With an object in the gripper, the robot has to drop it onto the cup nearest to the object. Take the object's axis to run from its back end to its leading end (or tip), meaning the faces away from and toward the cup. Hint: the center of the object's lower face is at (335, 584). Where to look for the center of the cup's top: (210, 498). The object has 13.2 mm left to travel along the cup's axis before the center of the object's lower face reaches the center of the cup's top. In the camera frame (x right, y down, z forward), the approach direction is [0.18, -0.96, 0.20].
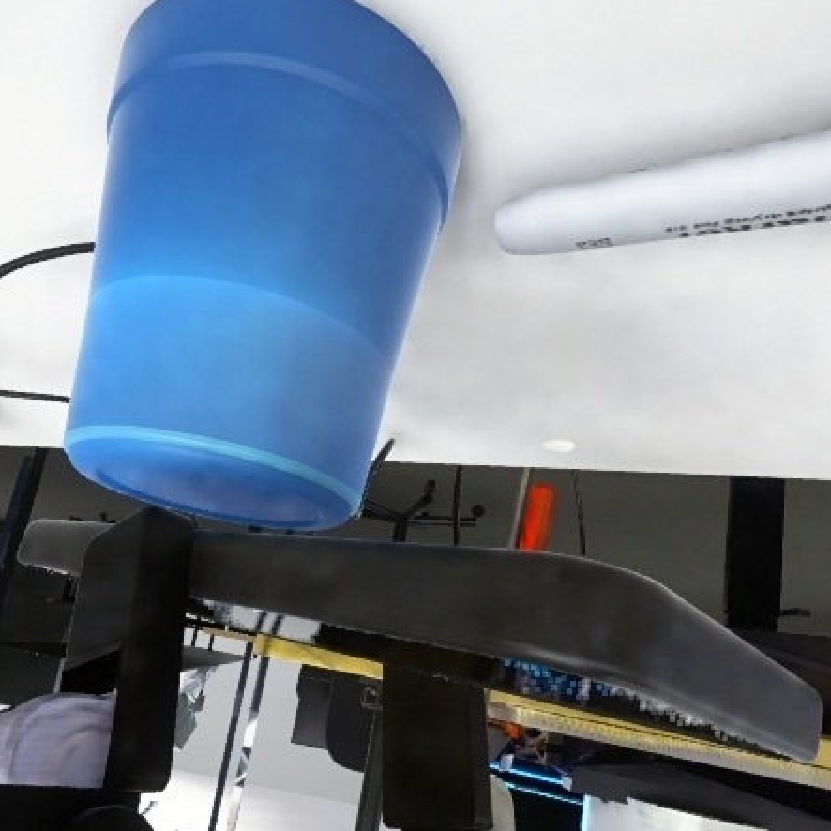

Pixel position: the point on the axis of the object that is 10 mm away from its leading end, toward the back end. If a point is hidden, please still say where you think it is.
(320, 640)
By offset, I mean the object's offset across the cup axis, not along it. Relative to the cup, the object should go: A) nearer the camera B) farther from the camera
B
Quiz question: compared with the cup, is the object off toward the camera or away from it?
Toward it
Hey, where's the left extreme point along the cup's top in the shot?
(71, 471)
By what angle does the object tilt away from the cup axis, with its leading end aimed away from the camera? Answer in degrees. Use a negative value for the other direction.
1
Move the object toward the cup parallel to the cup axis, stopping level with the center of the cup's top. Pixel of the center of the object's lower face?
(348, 512)
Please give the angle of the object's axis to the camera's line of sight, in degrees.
83
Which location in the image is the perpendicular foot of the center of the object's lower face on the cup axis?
(196, 564)
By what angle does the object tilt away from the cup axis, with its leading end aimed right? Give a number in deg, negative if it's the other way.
5
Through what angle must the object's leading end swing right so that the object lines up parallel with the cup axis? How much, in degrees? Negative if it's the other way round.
-5
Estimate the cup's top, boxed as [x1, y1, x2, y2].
[68, 454, 345, 532]
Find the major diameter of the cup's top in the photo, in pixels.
285
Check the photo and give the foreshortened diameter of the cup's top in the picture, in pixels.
50
